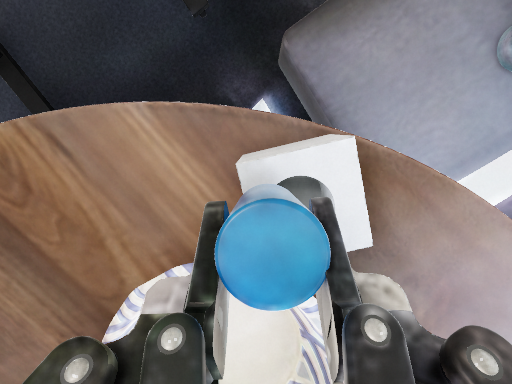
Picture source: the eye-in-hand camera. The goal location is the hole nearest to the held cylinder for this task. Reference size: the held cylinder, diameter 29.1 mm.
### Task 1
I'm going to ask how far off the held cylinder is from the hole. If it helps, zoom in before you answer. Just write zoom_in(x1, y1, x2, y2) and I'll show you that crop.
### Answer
zoom_in(120, 100, 380, 360)
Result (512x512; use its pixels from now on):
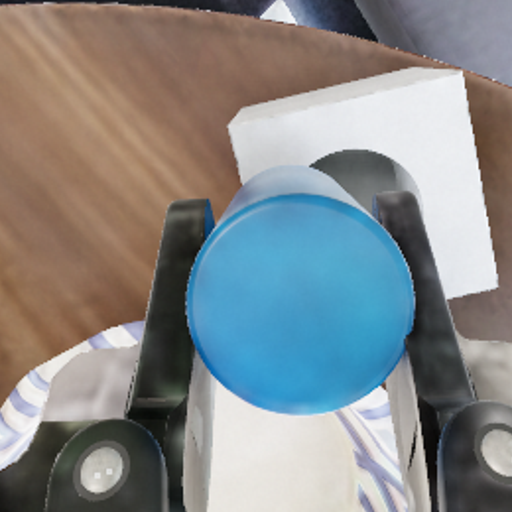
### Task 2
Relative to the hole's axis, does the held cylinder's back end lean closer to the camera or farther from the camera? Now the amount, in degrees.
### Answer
closer, 6°
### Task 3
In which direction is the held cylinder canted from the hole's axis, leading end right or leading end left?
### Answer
left
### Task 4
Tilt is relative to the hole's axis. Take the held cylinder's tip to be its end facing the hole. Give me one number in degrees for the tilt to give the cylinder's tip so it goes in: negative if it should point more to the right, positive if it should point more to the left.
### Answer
-2°
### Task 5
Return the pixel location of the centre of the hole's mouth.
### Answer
(354, 216)
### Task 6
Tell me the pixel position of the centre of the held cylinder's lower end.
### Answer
(290, 227)
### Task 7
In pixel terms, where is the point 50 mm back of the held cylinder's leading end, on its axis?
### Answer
(297, 287)
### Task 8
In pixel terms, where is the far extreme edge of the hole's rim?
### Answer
(369, 280)
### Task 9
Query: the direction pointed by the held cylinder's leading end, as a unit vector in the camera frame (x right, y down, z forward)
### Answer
[0.02, -0.09, 1.00]
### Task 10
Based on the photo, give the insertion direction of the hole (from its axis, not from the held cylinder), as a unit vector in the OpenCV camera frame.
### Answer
[0.02, -0.20, 0.98]
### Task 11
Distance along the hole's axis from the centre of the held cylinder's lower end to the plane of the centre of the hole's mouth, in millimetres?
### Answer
5.0 mm
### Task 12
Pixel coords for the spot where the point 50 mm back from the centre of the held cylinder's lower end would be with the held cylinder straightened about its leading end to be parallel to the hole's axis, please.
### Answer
(295, 324)
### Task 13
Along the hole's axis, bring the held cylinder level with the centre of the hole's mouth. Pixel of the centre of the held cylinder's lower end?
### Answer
(290, 221)
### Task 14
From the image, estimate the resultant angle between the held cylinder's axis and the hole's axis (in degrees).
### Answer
6°
